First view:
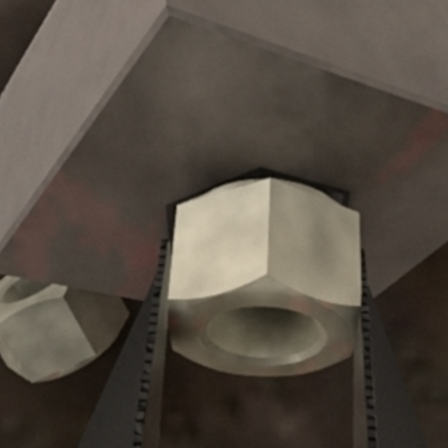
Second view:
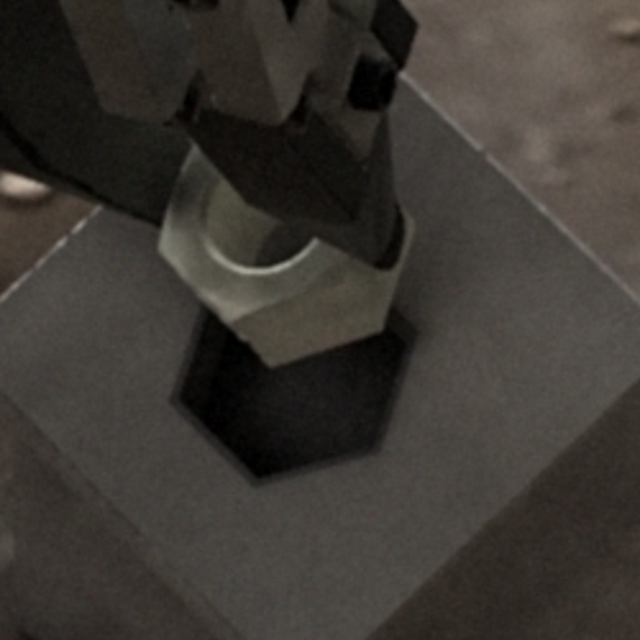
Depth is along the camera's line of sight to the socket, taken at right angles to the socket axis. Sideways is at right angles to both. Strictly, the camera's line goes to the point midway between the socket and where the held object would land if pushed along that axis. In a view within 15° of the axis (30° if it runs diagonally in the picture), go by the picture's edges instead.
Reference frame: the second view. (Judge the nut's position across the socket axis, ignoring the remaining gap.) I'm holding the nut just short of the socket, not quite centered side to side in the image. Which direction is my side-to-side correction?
Leftward.
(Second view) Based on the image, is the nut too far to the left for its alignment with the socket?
No
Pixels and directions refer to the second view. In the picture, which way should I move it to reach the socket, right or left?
left
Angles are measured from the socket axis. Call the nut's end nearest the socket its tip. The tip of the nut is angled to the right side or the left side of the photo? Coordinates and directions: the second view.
It is angled to the right side.
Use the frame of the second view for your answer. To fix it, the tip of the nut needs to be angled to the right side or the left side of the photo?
It needs to be angled to the left side.
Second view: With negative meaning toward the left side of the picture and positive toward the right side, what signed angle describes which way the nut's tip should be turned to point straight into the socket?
-5°
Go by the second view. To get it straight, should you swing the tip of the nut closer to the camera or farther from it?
farther
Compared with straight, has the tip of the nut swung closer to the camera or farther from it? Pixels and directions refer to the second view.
closer
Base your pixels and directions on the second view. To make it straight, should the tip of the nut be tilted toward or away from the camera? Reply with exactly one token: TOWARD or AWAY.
AWAY
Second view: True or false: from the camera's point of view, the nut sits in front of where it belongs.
False
